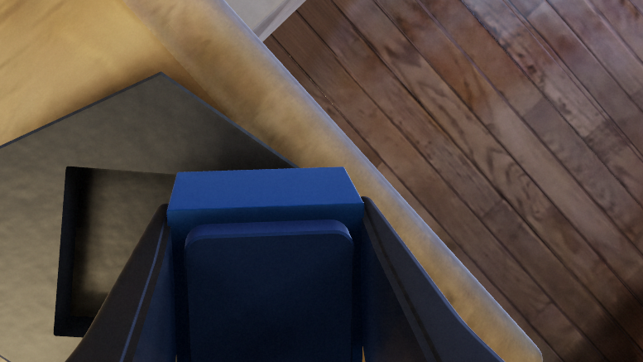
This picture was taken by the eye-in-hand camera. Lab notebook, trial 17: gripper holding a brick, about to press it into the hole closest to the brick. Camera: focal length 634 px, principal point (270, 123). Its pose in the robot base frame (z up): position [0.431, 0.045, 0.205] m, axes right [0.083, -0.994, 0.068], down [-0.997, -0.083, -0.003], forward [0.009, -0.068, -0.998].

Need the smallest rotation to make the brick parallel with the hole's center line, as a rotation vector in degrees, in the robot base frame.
[-1, 14, 0]
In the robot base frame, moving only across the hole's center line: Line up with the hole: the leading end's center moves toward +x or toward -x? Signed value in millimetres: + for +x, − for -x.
-6.5
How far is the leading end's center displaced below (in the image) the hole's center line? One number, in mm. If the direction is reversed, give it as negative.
-4.5
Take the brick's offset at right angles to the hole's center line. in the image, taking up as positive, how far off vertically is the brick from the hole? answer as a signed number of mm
+4.5 mm
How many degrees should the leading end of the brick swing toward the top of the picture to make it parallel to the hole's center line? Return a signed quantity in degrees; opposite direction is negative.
-14
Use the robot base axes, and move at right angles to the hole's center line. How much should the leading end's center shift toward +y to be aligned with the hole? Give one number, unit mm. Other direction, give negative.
24.3
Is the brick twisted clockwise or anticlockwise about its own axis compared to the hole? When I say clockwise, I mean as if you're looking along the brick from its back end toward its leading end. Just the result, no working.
Anticlockwise
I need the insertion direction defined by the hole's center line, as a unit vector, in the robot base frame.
[0.00, 0.00, -1.00]
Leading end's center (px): (263, 246)
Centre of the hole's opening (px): (145, 256)
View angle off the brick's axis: 25 degrees
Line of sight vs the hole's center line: 14 degrees
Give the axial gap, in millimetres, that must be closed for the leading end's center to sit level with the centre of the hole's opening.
Unclear from nearly end-on: about 8 to 23 mm. A side view would help.
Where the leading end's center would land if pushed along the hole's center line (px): (259, 234)
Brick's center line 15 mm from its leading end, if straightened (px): (268, 262)
